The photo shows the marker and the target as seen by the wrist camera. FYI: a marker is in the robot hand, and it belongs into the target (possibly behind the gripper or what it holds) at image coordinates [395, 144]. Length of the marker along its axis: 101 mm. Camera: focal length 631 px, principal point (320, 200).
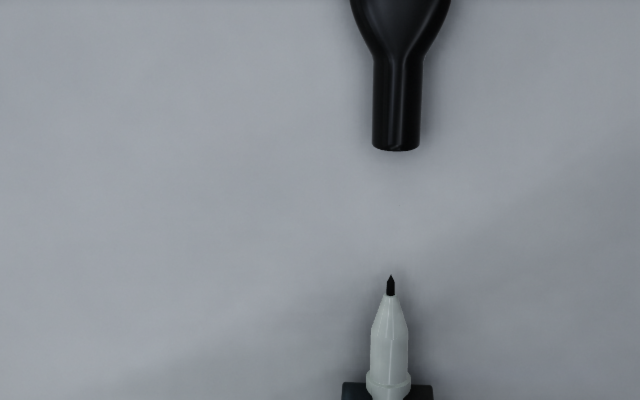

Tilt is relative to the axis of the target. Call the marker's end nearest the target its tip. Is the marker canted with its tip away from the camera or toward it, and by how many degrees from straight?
Tip away from the camera, 7°
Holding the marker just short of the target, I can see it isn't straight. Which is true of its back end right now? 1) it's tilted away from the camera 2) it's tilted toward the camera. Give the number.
2
